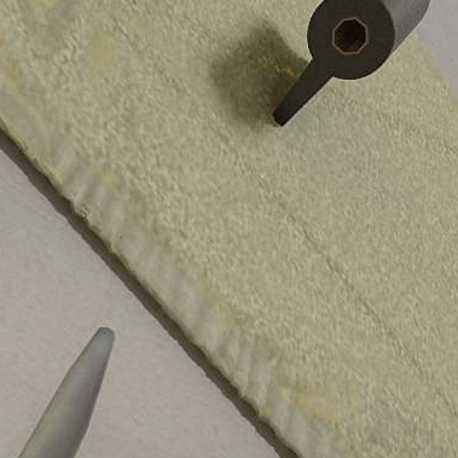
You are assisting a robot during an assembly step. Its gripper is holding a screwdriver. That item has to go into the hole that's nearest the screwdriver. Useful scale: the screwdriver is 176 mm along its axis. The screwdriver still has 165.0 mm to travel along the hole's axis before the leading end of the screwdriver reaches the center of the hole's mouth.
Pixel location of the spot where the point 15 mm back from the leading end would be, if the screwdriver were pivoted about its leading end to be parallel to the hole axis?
(59, 383)
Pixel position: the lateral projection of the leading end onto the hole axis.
(67, 306)
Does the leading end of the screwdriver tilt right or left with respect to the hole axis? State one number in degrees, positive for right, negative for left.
-5
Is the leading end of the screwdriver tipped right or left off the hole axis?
Left
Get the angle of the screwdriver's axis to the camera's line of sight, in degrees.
43°
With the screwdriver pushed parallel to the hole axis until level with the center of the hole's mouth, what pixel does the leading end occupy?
(371, 49)
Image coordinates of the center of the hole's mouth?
(349, 36)
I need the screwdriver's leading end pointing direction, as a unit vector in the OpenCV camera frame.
[0.35, -0.67, 0.66]
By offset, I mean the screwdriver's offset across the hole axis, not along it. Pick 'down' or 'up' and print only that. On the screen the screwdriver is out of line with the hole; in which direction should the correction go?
up
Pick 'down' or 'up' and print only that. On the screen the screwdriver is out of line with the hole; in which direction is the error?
down
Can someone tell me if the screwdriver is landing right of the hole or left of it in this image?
It's landing right of it.
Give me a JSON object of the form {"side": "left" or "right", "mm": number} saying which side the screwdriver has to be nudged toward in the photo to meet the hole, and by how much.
{"side": "left", "mm": 6}
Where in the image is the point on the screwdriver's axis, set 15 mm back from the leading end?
(69, 406)
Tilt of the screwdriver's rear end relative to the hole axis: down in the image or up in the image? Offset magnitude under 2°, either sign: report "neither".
Down
